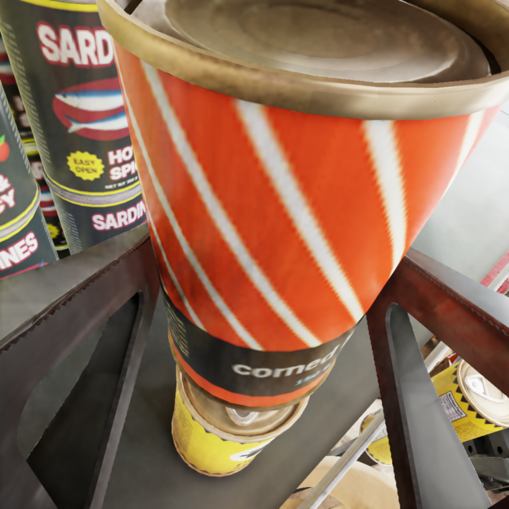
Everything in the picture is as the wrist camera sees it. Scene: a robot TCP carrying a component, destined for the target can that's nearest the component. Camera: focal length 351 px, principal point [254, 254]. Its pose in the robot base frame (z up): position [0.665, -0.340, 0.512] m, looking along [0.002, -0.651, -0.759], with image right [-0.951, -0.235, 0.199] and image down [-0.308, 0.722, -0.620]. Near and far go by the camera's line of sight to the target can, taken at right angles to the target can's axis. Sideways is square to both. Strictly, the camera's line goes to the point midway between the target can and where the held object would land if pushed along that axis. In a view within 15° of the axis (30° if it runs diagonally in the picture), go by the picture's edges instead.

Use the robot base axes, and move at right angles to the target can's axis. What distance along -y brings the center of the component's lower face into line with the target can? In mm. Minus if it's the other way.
1
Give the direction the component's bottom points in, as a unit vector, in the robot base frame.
[-0.11, -0.02, -0.99]
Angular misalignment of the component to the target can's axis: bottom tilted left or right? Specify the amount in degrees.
Right, 6°
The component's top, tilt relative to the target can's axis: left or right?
Left
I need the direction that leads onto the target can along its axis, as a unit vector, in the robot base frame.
[0.00, 0.00, -1.00]
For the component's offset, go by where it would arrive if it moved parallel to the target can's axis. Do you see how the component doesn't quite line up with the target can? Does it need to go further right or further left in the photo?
It needs to go further right.
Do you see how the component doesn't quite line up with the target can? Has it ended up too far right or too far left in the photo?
It's ended up too far left.
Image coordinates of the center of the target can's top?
[246, 365]
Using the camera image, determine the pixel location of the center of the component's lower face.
[254, 324]
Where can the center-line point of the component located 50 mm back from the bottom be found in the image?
[276, 208]
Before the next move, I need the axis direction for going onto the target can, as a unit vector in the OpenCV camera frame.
[-0.20, 0.62, 0.76]
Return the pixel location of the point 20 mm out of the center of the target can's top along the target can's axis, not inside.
[257, 343]
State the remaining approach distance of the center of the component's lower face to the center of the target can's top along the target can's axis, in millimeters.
33 mm
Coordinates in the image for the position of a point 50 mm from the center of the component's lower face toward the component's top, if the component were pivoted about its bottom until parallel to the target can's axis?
[302, 212]
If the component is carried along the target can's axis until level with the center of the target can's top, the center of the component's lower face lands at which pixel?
[237, 363]
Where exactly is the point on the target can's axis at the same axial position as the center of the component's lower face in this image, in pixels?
[265, 325]
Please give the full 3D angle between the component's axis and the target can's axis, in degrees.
6°
